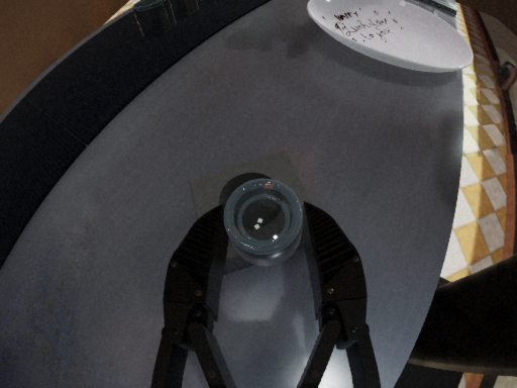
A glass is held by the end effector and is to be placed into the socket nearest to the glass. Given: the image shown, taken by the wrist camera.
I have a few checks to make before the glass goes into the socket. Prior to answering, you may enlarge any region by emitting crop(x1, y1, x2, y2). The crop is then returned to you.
crop(190, 160, 410, 380)
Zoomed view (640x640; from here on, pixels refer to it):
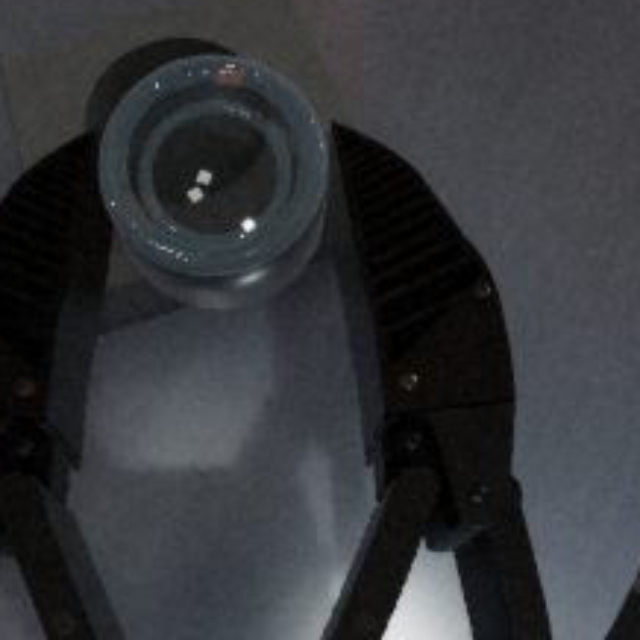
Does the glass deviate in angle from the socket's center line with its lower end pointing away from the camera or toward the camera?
Away
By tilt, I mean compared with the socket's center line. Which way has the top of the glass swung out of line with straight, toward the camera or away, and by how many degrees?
Toward the camera, 8.9°
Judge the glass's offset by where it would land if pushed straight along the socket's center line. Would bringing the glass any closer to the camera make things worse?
Yes
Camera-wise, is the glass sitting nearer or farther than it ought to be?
nearer
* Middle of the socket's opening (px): (175, 115)
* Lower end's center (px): (221, 206)
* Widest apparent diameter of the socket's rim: 187 px
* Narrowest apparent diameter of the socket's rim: 164 px
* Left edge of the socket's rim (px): (84, 133)
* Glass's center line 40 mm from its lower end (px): (213, 162)
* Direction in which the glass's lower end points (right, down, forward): [0.06, 0.34, 0.94]
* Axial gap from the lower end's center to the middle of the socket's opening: 12 mm
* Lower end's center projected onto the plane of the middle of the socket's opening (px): (223, 222)
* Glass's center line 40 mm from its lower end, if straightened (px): (210, 132)
